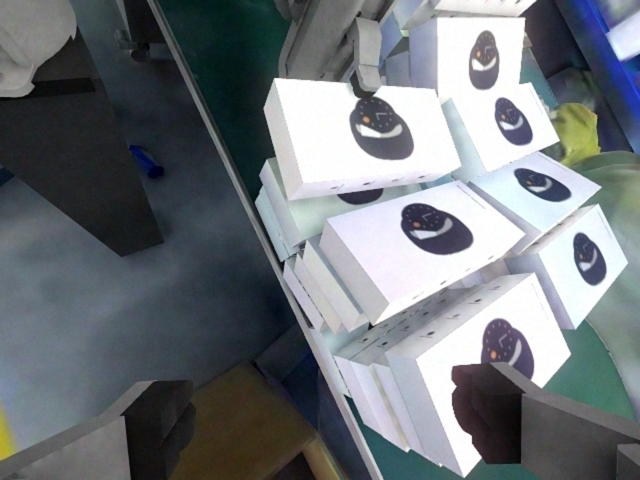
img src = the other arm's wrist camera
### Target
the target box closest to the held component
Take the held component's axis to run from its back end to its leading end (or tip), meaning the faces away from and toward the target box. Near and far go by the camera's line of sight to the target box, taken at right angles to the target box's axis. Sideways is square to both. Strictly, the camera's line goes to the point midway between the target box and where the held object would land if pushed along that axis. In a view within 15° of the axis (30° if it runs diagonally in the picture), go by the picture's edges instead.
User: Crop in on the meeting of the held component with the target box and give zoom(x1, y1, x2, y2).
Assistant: zoom(130, 20, 480, 370)
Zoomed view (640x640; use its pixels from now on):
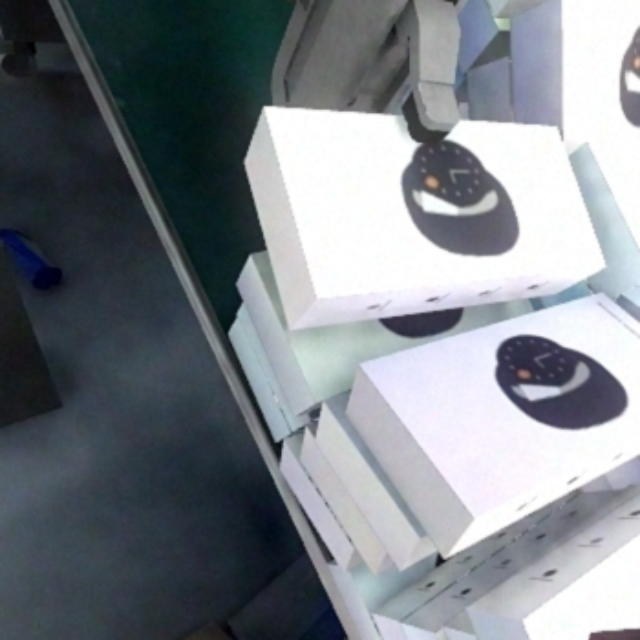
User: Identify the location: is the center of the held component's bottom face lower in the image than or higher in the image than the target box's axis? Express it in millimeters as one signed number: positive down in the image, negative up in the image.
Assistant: -18.0
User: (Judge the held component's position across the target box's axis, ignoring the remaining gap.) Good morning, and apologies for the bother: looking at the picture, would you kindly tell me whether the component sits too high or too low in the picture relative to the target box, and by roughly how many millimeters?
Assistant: Too high, by 18.0 mm
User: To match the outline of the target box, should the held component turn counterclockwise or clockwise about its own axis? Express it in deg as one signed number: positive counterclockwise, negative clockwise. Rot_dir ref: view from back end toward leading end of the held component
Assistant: 9
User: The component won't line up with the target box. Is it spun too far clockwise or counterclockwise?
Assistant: It's spun 9° too far clockwise.
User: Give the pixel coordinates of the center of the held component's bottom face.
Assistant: (418, 236)
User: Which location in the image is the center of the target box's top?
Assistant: (411, 288)
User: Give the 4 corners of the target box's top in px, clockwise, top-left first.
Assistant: (249, 253), (484, 201), (537, 316), (315, 404)
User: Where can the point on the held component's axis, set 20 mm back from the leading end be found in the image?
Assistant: (440, 214)
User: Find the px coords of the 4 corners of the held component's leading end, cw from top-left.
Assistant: (244, 162), (512, 167), (555, 294), (289, 330)
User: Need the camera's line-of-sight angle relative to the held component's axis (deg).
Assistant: 44°
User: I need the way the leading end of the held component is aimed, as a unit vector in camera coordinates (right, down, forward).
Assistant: [-0.40, 0.22, 0.89]
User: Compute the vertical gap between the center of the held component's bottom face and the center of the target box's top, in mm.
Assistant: 27.8 mm
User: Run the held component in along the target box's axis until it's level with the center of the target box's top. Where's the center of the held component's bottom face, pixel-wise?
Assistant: (391, 262)
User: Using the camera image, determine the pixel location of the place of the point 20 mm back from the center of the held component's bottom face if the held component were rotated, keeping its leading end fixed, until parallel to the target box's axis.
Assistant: (440, 214)
